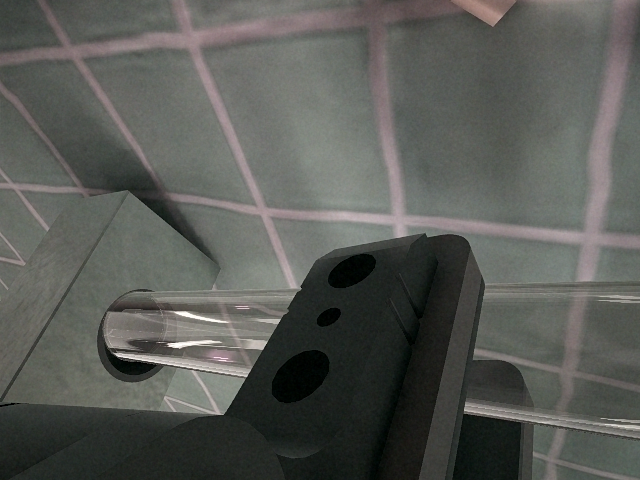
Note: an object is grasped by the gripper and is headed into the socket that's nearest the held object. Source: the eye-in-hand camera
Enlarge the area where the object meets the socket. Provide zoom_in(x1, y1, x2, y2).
zoom_in(60, 150, 390, 480)
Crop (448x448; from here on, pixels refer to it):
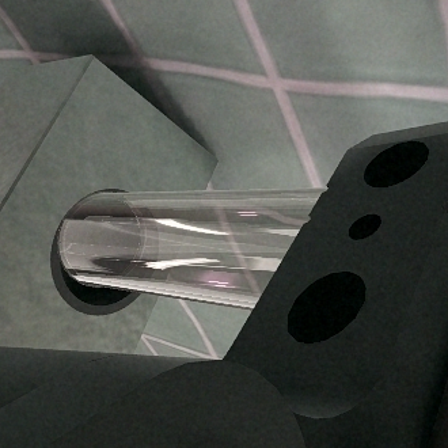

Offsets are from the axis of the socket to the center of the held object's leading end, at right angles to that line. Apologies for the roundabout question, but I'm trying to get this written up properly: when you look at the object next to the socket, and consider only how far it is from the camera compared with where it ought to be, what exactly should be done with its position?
Move it farther from the camera

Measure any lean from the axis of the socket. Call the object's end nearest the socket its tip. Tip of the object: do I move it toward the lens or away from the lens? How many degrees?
Toward the lens, 6.8°

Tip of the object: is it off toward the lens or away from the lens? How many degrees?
Away from the lens, 6.8°

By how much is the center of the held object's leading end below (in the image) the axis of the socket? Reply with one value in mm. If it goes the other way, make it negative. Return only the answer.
-2.5

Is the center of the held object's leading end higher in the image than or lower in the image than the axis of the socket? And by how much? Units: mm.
higher, 2.5 mm

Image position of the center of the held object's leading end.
(102,238)

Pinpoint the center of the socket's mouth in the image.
(109,251)

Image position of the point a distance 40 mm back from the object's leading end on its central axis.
(223,246)

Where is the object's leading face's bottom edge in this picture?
(94,286)

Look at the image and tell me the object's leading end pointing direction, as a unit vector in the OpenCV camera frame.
[-0.76, 0.08, 0.64]

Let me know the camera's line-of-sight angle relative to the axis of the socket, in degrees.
36.2°

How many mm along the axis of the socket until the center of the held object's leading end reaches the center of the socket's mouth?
2.7 mm

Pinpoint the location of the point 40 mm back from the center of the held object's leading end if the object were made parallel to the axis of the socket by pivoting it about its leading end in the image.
(243,249)

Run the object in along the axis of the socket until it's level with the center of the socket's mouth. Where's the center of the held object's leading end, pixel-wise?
(94,237)
